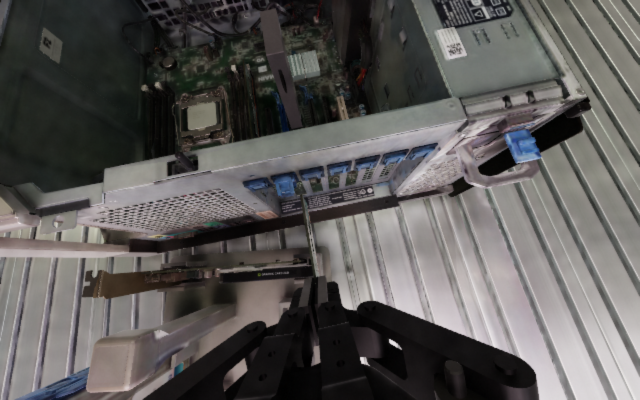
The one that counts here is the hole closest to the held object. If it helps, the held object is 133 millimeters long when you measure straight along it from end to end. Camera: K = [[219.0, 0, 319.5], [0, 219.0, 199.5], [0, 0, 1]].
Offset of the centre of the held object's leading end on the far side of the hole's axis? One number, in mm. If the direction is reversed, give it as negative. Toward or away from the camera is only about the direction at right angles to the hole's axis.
-19.3
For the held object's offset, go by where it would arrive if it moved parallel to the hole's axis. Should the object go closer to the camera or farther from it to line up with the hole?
Farther
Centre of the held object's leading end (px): [304, 199]
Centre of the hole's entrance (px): [283, 82]
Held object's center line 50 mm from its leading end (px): [315, 265]
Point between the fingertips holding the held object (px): [318, 295]
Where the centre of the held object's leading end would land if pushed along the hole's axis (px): [280, 65]
